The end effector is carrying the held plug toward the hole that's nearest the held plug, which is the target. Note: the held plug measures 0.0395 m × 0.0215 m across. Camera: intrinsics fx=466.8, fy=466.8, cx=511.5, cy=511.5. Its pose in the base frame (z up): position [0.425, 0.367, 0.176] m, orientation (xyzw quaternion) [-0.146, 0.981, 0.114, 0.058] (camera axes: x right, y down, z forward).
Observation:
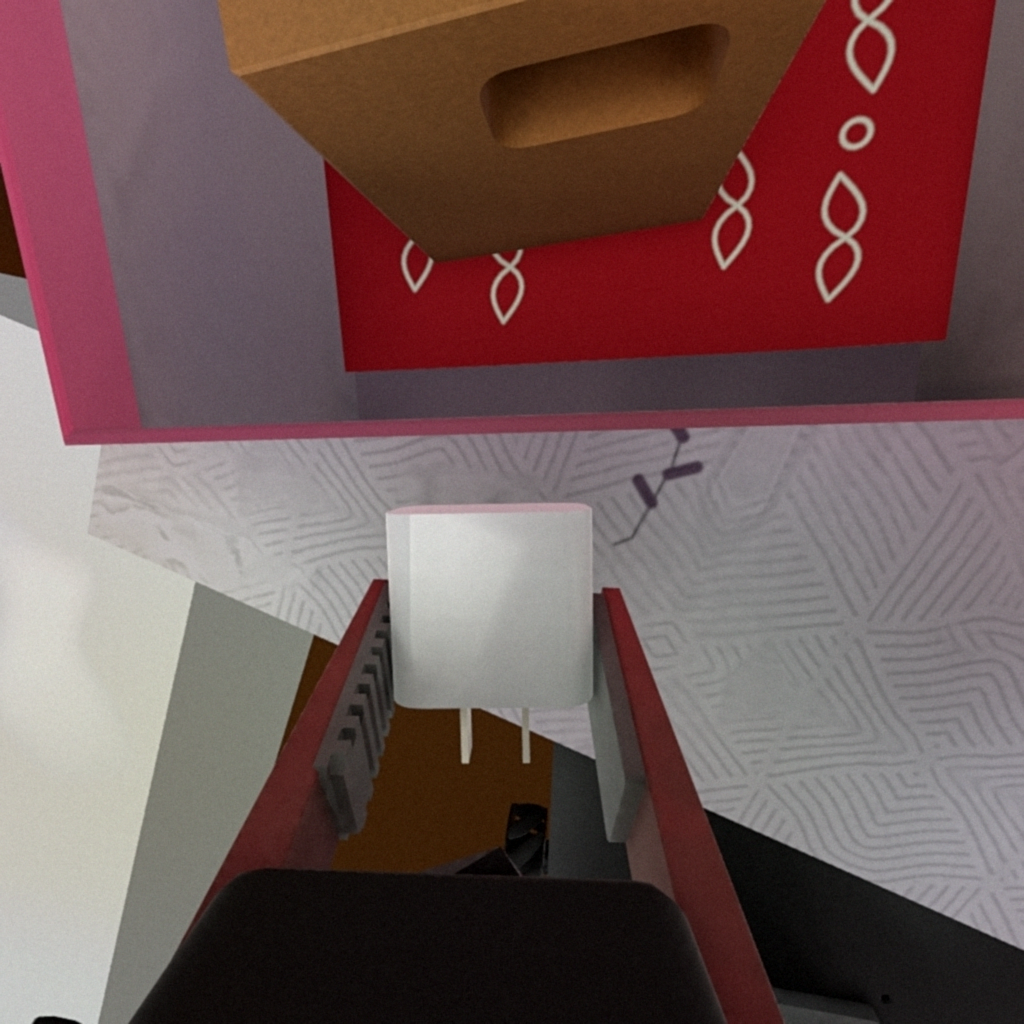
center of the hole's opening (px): (598, 95)
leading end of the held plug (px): (490, 508)
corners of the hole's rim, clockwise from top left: (470, 78), (741, 13), (705, 110), (498, 153)
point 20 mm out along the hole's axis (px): (604, 221)
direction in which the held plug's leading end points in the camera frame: [-0.02, -1.00, -0.09]
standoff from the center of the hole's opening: 71.0 mm
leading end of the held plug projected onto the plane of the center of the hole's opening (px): (447, 105)

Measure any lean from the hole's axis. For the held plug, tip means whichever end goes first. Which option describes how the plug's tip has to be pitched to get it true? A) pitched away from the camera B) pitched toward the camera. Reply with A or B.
B

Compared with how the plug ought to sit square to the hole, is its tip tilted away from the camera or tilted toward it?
Away from the camera

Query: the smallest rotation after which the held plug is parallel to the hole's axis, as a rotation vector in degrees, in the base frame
[-6, -2, 3]

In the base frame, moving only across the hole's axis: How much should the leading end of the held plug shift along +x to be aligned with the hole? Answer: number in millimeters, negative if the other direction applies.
-24.0

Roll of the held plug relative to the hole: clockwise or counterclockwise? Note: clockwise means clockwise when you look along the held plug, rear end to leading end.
clockwise

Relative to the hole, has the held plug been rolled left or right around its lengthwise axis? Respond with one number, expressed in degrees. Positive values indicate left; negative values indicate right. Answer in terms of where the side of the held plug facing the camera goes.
-9

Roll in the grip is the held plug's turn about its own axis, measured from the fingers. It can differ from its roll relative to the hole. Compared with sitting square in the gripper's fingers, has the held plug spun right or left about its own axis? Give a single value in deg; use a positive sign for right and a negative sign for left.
-1

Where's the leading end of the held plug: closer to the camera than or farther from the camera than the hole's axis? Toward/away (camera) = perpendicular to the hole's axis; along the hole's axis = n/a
closer

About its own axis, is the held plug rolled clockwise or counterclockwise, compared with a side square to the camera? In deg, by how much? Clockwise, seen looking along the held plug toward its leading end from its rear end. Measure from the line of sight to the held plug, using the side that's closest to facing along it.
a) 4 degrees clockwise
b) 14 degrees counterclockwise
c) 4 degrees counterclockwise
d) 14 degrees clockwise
c

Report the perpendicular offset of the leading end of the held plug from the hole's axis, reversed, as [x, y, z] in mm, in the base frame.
[-24.0, -9.5, -5.7]
